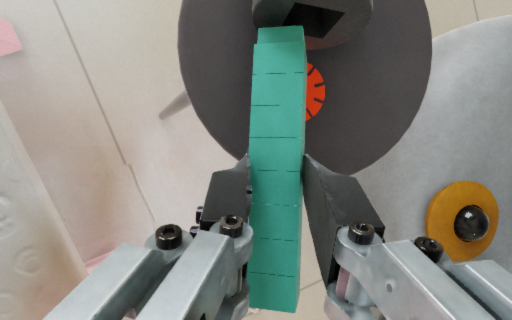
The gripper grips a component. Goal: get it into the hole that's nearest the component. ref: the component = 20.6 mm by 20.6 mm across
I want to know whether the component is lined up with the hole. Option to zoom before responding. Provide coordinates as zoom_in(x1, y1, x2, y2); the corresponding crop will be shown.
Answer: zoom_in(130, 0, 430, 300)
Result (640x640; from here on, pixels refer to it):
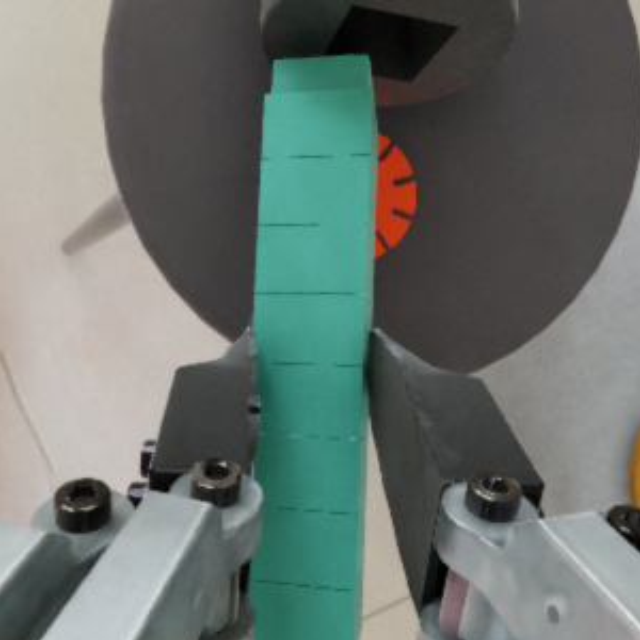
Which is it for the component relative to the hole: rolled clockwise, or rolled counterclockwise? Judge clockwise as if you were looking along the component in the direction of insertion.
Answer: counterclockwise
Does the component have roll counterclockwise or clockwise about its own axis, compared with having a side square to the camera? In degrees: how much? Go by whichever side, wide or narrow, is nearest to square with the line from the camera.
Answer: counterclockwise, 9°
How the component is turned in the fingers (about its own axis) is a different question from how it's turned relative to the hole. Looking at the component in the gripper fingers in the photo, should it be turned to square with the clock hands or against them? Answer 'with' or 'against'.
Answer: with
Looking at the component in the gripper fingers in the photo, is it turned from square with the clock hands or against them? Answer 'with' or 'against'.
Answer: against
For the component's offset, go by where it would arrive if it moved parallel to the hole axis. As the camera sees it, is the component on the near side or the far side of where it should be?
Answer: the far side
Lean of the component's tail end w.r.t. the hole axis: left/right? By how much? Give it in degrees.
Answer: 0°
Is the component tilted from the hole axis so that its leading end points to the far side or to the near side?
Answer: near side
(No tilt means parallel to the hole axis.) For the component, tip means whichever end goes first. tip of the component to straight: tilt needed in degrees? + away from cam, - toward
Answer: +2°
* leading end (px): (326, 79)
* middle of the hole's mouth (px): (384, 47)
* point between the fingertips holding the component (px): (309, 334)
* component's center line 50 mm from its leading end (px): (316, 320)
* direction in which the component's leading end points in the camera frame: [0.05, -0.99, 0.10]
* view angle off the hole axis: 59°
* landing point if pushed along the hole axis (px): (327, 57)
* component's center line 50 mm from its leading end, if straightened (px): (314, 319)
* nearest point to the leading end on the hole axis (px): (383, 70)
